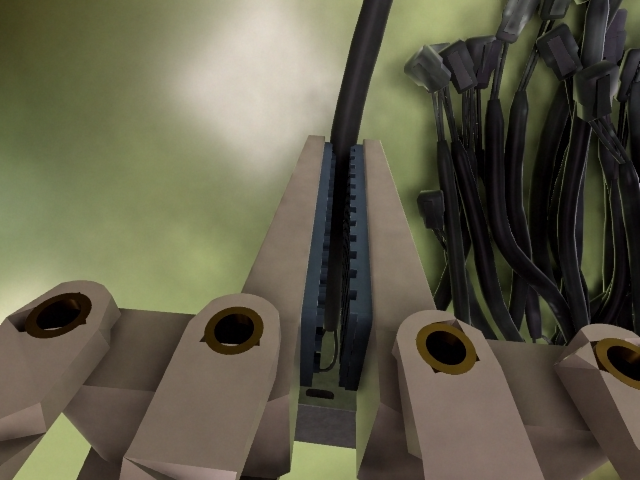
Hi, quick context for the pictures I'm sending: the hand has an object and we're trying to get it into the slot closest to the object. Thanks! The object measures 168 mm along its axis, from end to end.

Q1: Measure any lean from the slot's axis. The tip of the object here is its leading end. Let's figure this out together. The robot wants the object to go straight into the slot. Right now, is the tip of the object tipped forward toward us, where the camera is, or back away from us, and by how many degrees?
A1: Back away from us, 3 degrees.
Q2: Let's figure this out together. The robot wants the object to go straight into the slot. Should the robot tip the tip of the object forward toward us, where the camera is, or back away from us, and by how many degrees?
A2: Forward toward us, 3 degrees.
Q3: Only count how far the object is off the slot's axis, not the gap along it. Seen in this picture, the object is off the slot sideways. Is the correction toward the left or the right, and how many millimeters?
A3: Toward the right, 0.8 mm
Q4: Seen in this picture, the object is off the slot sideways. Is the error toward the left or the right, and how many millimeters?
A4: Toward the left, 0.8 mm
